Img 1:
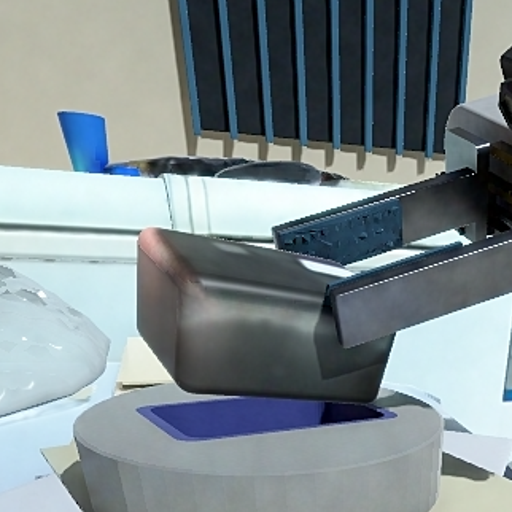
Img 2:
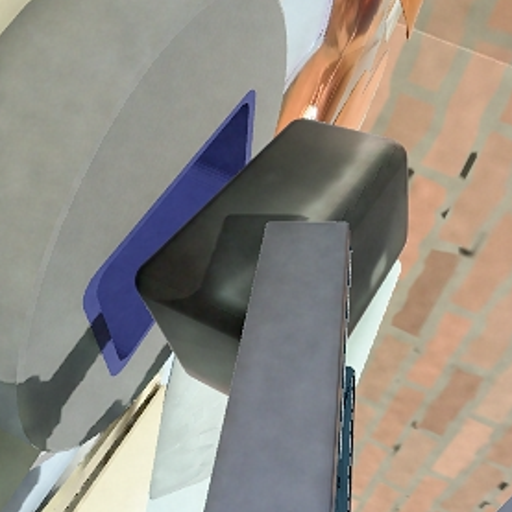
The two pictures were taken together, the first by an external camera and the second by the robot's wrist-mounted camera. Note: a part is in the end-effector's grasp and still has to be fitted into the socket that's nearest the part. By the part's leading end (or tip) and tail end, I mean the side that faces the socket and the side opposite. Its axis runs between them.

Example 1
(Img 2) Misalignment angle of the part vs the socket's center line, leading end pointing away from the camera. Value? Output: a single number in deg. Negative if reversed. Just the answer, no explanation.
+18
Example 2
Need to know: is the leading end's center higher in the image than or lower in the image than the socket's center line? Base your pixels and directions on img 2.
Higher
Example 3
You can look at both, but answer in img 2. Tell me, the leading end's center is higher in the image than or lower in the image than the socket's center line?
Higher
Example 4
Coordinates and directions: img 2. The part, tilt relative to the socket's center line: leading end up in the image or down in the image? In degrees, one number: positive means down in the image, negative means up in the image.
+3
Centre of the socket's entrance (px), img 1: [269, 412]
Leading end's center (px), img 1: [261, 374]
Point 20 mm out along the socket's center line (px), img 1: [265, 361]
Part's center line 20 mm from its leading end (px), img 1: [269, 324]
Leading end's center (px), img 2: [237, 234]
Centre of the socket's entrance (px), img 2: [187, 225]
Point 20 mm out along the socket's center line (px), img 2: [245, 251]
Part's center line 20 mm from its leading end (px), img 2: [292, 255]
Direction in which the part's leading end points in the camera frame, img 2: [-0.85, -0.30, 0.44]
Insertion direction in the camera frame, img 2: [-0.90, -0.40, 0.14]
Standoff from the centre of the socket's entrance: 15.5 mm
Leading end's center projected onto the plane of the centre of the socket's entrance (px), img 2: [192, 214]
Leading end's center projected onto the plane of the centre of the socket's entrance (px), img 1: [264, 414]
